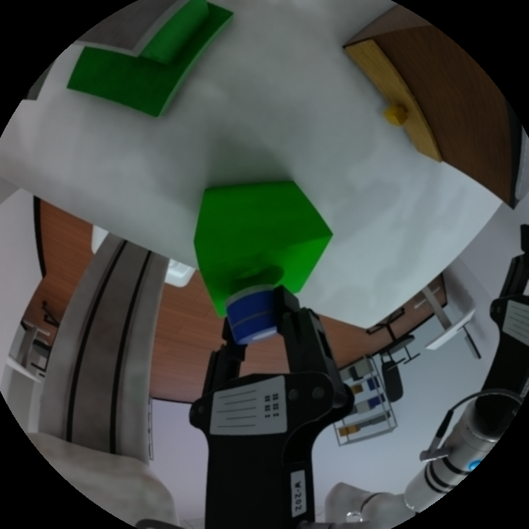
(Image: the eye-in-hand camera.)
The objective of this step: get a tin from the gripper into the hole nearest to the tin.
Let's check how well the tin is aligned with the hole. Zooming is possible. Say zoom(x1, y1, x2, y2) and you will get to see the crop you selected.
zoom(180, 250, 300, 370)
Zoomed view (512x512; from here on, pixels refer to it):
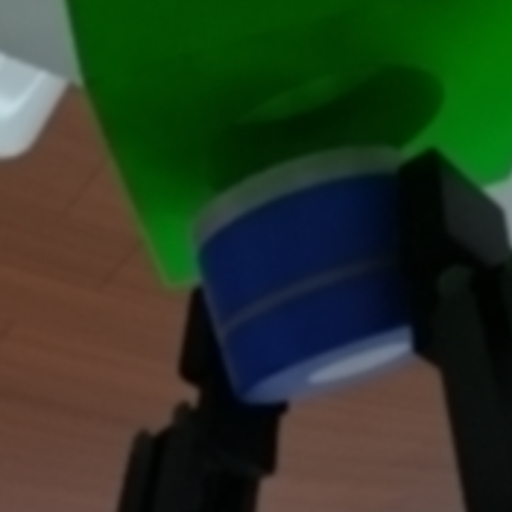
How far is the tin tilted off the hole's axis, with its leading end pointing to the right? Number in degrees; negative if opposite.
+0.8
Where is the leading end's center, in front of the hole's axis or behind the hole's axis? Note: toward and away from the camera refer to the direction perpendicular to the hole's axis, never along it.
in front
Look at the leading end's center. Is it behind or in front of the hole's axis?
in front
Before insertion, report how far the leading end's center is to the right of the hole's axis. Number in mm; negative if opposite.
-7.0
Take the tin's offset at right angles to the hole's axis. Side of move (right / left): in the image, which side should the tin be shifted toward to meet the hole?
Right
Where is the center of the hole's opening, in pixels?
[325, 138]
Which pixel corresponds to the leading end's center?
[303, 203]
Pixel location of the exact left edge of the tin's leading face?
[192, 241]
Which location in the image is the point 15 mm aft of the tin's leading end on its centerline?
[333, 290]
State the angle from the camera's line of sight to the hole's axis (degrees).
67.1°
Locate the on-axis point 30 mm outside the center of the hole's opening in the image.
[388, 303]
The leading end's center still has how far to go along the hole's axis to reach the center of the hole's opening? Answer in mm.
11.0 mm
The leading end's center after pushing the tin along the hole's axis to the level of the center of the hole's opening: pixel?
[282, 144]
